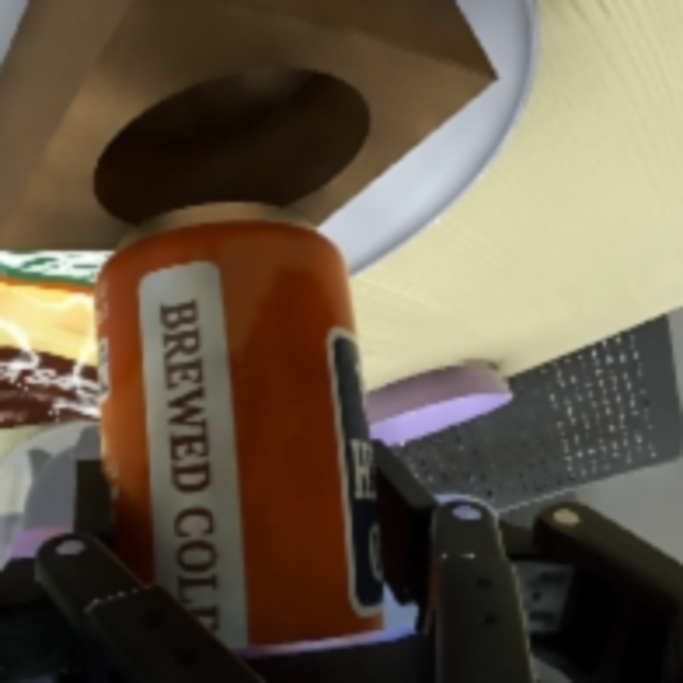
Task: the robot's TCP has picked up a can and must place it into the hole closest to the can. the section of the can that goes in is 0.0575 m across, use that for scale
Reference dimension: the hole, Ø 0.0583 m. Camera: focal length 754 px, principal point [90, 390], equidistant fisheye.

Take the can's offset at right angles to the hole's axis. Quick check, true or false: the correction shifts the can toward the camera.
True
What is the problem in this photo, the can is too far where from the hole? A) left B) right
A
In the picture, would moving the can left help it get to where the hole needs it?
No
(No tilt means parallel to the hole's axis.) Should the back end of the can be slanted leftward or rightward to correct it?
It should be slanted rightward.
